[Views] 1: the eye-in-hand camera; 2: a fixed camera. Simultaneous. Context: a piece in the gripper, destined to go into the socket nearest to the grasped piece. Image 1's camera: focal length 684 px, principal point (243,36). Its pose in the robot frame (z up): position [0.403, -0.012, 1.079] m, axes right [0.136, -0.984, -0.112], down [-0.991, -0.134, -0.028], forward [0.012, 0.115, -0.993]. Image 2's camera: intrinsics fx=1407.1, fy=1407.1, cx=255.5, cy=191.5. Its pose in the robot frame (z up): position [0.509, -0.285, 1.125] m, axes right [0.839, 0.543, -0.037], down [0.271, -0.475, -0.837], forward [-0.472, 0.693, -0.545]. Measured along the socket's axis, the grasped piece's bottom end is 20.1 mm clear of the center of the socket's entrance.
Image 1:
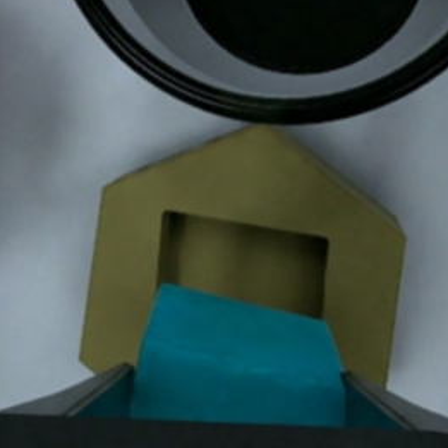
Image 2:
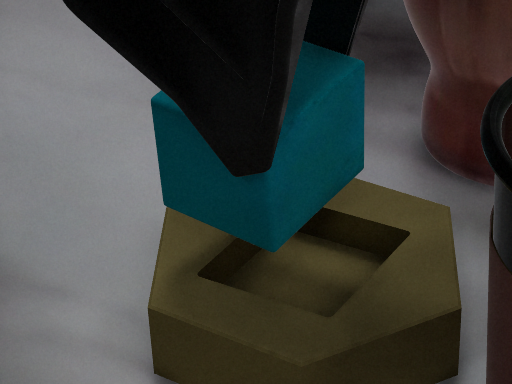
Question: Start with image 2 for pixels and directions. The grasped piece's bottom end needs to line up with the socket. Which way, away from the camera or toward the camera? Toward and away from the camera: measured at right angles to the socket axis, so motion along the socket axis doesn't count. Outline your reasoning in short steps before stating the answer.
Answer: Image 2: leading end at (264,188), socket at (305,253)
Image 1: leading end at (229,378), socket at (238,301)
Let g be the gap along the axis, d the offset away from image 2's camera, and s the offset to the right in image 2
s ≈ -11.3 mm
In image 2 it looks 19.1 mm out along the axis: 0.81 g + 0.58 d + 0.01 s = 19.1
In image 1 it looks 4.2 mm across the axis (right is positive): -0.72 d - 0.69 s = 4.2
Solving: g = 20.1 mm, d = 5.0 mm
=> toward

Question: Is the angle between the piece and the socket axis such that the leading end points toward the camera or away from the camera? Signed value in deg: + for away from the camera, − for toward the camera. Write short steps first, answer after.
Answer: Leading end at (264,188)
10 mm back along its center line: (262,161)
If it were straight, that would be at (263,158)
The difference has a component of 2.7 px toward the camera
At about 1.84 px/mm, that's 2.7 / 1.84 = 1.5 mm
Its rear end leans asin(1.5 / 10) = 9° that way, so its leading end points away from the camera
=> 9

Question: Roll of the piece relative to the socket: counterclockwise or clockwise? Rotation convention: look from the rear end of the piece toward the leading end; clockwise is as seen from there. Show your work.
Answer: Across its leading end, its midline runs from (212,163) to (319,213)
Matched to the socket, that would run from (208,167) to (323,209)
So it's rolled about 6° clockwise
=> clockwise

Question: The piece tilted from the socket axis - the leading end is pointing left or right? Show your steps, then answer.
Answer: Leading end at (264,188)
10 mm back along its center line: (262,161)
If it were straight, that would be at (263,158)
The difference has a component of 1.5 px left
At about 3.5 px/mm, that's 1.5 / 3.5 = 0.4 mm
Its rear end leans asin(0.4 / 10) = 2° that way, so its leading end points right
=> right
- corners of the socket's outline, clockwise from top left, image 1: (163,209), (336,238), (315,395), (142,362)
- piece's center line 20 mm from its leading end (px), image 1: (231,418)
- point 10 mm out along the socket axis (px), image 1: (233,314)
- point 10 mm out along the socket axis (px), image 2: (304,225)
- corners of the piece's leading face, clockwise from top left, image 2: (162,206), (260,123), (366,169), (269,260)
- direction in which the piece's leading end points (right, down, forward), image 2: [0.08, 0.75, 0.66]
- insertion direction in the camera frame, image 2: [0.04, 0.84, 0.55]
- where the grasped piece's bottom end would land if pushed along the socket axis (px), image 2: (266,244)
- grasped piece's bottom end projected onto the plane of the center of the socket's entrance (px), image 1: (239,345)
